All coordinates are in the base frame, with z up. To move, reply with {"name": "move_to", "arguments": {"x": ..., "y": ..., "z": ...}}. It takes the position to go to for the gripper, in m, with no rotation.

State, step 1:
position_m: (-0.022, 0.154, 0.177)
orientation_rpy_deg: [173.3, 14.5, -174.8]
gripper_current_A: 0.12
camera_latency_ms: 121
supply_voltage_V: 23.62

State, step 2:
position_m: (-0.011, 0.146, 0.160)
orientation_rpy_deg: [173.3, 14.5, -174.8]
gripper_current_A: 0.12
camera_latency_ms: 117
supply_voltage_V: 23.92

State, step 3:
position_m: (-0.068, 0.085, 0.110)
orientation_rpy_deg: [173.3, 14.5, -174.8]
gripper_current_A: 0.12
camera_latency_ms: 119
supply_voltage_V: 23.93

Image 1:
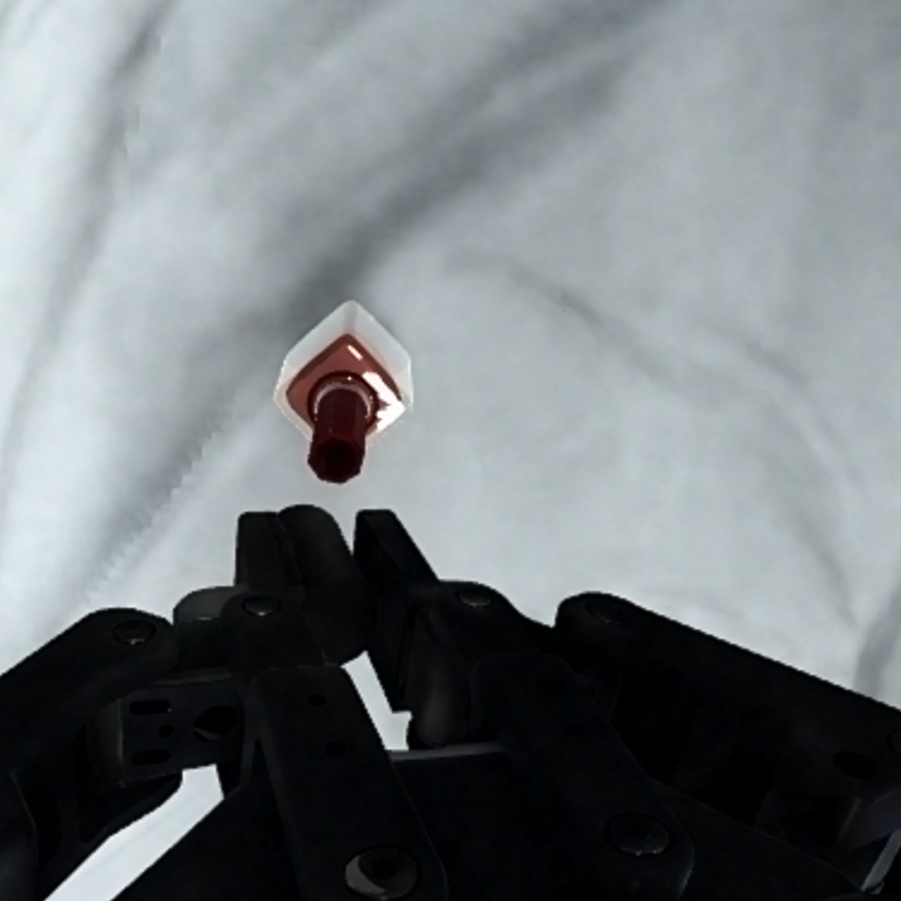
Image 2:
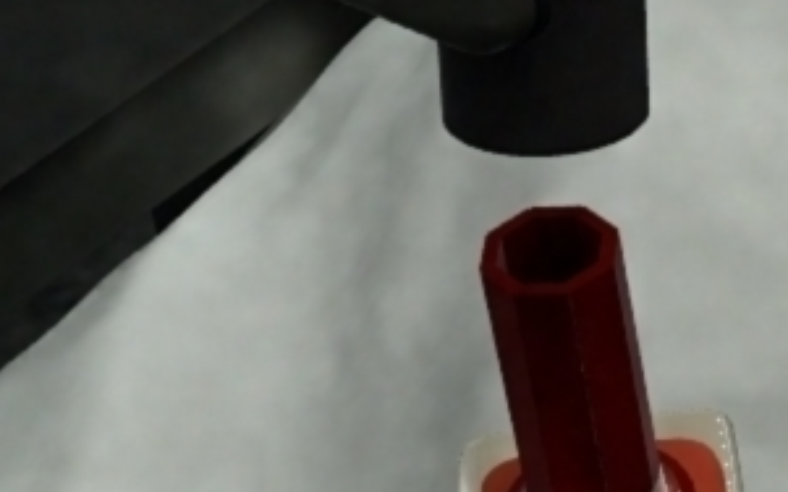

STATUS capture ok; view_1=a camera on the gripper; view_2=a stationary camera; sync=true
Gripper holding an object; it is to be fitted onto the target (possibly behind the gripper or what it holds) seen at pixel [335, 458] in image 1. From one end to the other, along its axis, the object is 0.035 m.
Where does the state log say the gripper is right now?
(-0.068, 0.085, 0.110)
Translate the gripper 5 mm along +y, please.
{"name": "move_to", "arguments": {"x": -0.068, "y": 0.090, "z": 0.110}}
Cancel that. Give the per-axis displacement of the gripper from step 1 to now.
(-0.046, -0.069, -0.067)
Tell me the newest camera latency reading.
119 ms
